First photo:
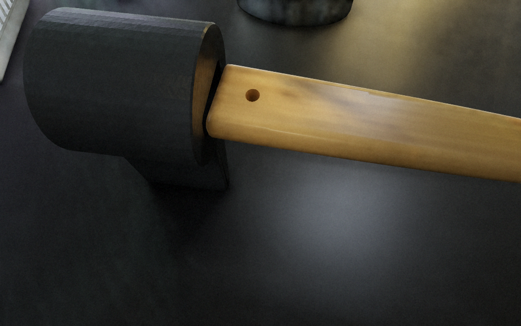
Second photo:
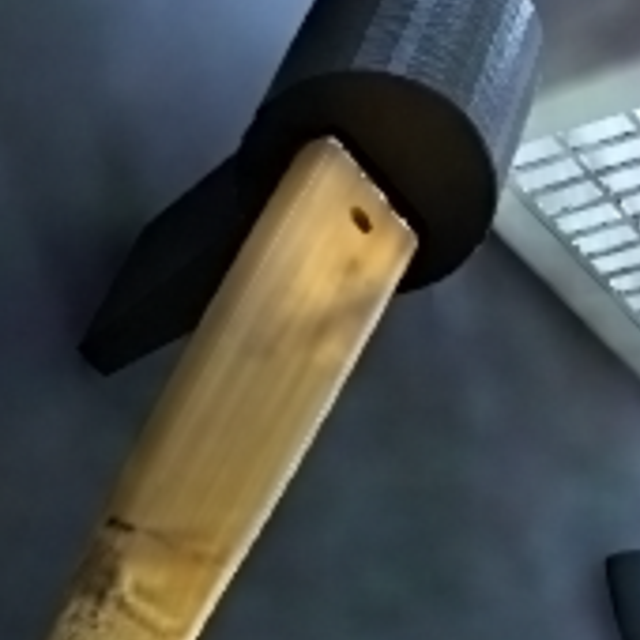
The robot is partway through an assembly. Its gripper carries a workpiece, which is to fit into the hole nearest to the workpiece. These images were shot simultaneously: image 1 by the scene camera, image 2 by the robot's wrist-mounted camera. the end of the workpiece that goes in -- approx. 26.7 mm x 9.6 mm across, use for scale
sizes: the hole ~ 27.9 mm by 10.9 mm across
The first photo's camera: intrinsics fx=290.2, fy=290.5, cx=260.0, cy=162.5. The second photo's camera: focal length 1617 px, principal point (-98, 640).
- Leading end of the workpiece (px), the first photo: (215, 99)
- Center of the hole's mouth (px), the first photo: (212, 98)
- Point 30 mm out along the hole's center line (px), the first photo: (301, 108)
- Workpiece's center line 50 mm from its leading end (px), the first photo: (367, 121)
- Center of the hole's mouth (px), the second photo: (361, 191)
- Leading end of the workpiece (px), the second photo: (359, 194)
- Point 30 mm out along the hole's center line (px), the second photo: (317, 292)
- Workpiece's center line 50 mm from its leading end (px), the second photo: (279, 349)
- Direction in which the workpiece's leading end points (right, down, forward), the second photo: [0.43, -0.66, 0.62]
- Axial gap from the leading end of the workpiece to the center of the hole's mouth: 1.1 mm
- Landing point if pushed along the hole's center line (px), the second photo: (361, 191)
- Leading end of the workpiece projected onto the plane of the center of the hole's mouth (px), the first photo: (212, 98)
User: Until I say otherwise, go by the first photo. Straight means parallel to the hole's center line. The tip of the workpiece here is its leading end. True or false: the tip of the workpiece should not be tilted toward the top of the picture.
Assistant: True
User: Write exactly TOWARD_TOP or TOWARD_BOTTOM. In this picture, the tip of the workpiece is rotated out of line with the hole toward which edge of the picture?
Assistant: TOWARD_TOP
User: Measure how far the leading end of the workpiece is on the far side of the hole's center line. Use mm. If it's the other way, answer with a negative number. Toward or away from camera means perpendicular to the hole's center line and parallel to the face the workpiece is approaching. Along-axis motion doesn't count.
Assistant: 0.0
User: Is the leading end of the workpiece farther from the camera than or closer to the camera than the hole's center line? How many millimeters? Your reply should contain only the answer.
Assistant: 0.0 mm
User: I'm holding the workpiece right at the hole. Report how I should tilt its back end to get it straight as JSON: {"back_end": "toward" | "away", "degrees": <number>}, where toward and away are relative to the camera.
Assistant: {"back_end": "away", "degrees": 5}
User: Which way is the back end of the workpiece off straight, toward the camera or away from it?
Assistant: Toward the camera, by 5°.
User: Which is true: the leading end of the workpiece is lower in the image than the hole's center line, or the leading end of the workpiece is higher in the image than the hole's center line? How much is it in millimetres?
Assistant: 0.0 mm
